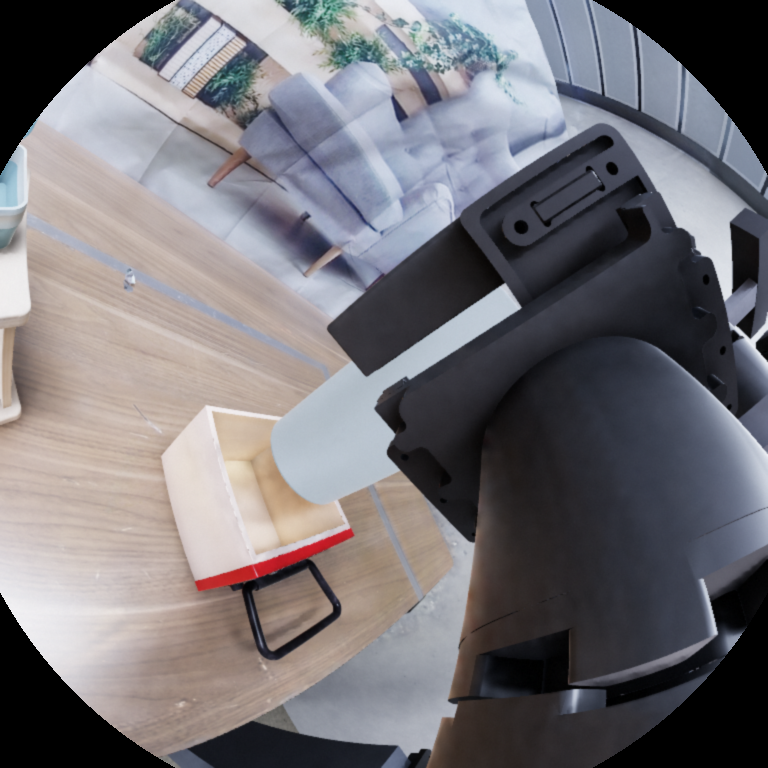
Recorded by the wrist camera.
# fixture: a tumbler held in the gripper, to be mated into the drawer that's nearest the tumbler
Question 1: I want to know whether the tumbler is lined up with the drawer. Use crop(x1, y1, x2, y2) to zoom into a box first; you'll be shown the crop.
crop(160, 370, 400, 610)
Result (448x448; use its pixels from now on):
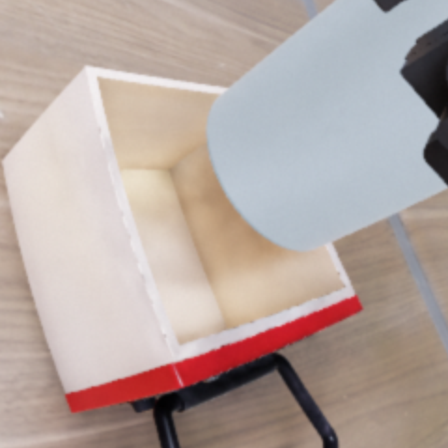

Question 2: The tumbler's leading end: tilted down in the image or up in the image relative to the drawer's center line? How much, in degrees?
0°

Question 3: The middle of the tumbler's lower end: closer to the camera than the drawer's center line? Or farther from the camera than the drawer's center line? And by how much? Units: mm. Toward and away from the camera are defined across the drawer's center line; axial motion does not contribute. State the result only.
5 mm farther

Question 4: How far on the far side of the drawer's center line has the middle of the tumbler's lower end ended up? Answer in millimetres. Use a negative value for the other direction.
5

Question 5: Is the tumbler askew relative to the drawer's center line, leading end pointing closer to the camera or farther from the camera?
Closer
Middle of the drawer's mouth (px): [228, 197]
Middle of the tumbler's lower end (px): [271, 169]
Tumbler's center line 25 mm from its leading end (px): [318, 141]
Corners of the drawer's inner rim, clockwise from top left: [95, 75], [265, 99], [345, 288], [178, 346]
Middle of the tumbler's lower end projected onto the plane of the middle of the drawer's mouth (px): [234, 192]
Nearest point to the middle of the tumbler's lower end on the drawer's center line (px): [265, 174]
